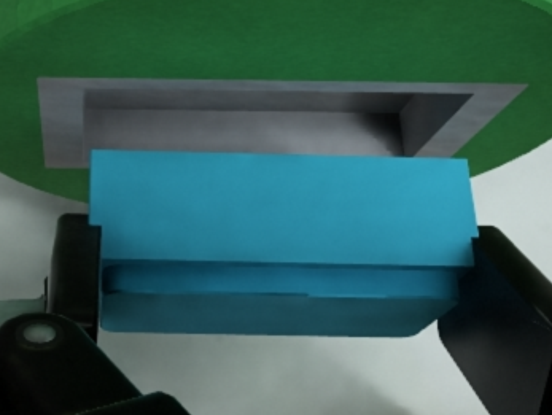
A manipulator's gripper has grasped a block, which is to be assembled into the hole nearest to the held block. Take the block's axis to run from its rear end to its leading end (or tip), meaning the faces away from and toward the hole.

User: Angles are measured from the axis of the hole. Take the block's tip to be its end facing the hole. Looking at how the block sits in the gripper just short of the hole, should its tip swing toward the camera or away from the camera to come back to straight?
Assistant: Its tip should swing 4° toward the camera.
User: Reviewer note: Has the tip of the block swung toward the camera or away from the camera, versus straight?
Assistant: The tip has swung 4° away from the camera.
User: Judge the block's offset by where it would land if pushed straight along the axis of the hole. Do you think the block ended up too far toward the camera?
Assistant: Yes
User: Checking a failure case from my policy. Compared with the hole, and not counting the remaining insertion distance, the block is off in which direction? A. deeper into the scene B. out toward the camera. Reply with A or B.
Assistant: B
